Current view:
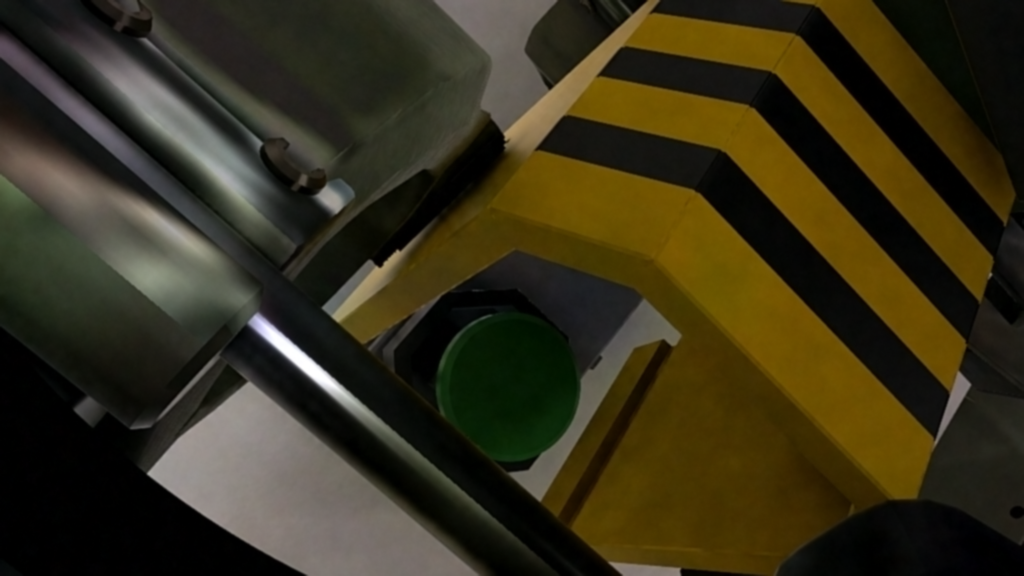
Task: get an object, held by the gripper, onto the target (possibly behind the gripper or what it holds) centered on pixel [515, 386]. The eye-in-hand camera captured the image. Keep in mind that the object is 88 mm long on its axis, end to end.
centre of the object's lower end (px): (494, 358)
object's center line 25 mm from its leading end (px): (558, 333)
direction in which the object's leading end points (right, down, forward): [-0.46, 0.25, 0.85]
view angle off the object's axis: 28.5°
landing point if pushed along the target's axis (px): (479, 357)
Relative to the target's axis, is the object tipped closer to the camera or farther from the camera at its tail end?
farther
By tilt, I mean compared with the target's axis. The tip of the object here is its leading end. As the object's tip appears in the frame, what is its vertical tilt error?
Tip tilted down
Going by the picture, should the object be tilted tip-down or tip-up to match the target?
tip-up
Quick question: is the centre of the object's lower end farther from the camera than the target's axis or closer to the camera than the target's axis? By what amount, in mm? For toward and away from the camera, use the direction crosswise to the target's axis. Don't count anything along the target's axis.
8.7 mm closer
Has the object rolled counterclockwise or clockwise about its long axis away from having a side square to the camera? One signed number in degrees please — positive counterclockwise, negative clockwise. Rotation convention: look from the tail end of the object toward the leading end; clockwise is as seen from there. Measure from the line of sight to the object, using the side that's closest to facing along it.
29.5
